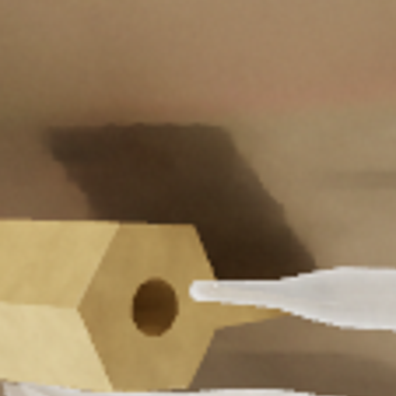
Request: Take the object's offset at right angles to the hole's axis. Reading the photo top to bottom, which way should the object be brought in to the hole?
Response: Toward the bottom
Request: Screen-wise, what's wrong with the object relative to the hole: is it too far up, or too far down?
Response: It's too far up on the screen.
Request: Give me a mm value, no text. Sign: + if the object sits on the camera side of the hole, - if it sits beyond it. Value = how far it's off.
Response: 1.7
